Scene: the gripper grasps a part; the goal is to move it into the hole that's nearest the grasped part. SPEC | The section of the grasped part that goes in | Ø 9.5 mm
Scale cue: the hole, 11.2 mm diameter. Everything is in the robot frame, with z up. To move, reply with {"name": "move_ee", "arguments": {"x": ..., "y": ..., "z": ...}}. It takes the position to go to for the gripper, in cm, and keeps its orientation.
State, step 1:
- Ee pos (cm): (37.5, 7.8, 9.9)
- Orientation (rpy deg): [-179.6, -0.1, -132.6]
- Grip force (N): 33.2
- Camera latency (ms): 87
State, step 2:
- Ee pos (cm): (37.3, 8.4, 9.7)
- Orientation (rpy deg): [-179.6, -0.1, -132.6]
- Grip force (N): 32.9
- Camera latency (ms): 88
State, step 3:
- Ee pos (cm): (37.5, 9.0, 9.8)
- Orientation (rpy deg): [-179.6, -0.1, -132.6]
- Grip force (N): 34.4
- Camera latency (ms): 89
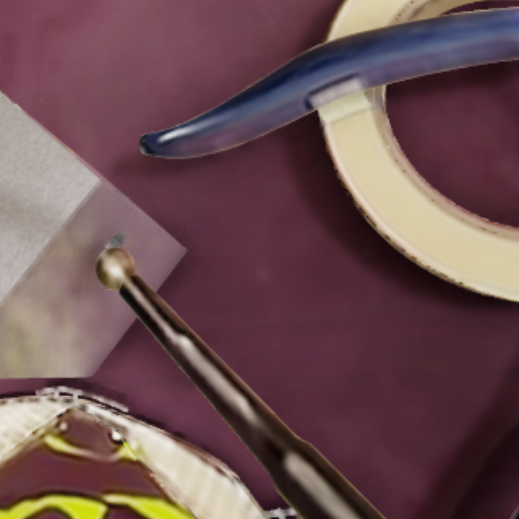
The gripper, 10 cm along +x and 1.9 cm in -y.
{"name": "move_ee", "arguments": {"x": 47.5, "y": 7.1, "z": 9.8}}
